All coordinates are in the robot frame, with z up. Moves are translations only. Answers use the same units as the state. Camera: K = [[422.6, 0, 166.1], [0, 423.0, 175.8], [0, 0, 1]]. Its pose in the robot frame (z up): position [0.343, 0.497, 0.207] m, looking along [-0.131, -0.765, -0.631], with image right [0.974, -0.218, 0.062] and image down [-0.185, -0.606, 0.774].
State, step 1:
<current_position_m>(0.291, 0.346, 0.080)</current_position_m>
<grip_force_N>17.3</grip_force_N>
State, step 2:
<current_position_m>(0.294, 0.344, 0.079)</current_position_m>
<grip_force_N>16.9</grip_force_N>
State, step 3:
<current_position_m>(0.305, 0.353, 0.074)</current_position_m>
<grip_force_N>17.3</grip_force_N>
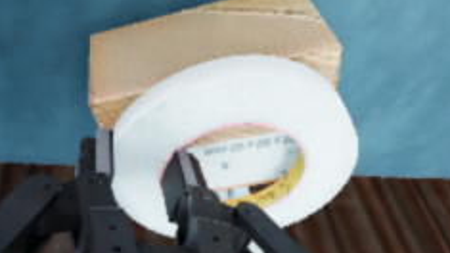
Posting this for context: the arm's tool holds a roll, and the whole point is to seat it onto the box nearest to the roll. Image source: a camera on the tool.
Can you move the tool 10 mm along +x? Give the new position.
(0.315, 0.353, 0.074)

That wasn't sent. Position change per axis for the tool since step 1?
(0.014, 0.007, -0.006)
